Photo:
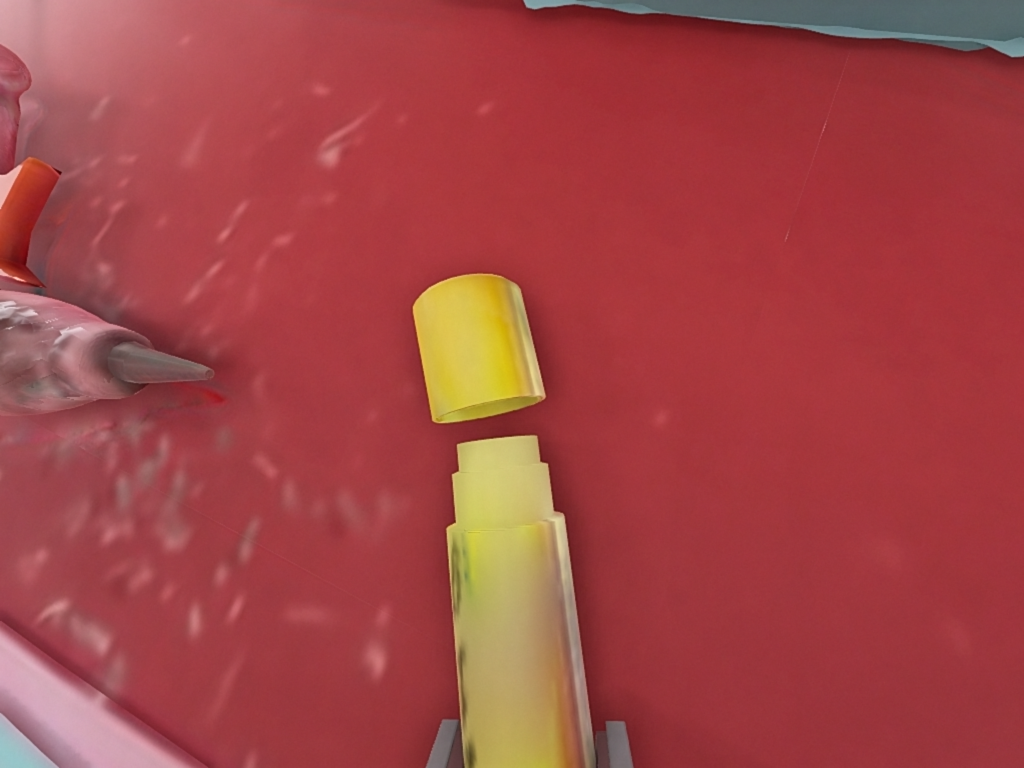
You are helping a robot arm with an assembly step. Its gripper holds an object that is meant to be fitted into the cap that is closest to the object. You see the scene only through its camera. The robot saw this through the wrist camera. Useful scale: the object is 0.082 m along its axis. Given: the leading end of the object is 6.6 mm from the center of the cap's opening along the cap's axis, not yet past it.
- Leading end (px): [497, 440]
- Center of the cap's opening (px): [489, 409]
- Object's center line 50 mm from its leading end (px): [524, 704]
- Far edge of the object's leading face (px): [497, 442]
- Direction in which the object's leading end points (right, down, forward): [-0.11, -0.98, 0.19]
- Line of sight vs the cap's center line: 82.6°
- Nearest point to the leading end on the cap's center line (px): [496, 440]
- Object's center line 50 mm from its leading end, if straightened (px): [551, 698]
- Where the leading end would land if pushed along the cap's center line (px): [491, 410]
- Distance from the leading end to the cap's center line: 2.2 mm
